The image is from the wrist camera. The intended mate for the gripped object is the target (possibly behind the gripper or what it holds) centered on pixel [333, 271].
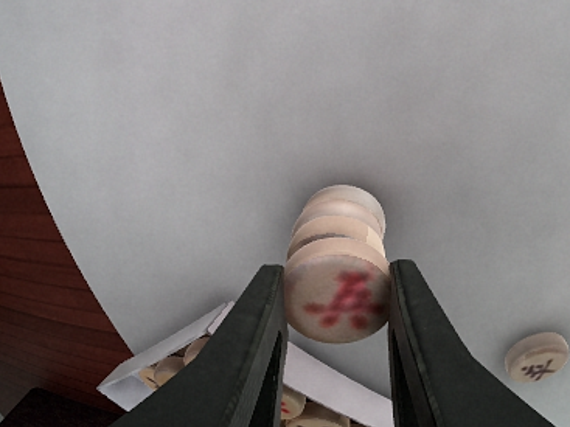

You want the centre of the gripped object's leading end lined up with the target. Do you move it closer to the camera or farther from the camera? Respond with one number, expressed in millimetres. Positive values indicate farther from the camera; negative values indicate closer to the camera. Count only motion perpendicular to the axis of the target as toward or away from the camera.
6
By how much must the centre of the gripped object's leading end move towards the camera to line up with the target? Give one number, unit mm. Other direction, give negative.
-6
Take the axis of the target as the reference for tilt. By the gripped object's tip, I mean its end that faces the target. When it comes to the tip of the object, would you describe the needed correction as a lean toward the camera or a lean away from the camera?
Toward
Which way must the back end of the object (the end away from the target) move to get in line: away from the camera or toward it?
Away from the camera
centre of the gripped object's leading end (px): [337, 281]
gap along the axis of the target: 11 mm
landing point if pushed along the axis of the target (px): [342, 256]
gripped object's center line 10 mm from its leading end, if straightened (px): [332, 309]
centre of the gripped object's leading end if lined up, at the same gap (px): [328, 297]
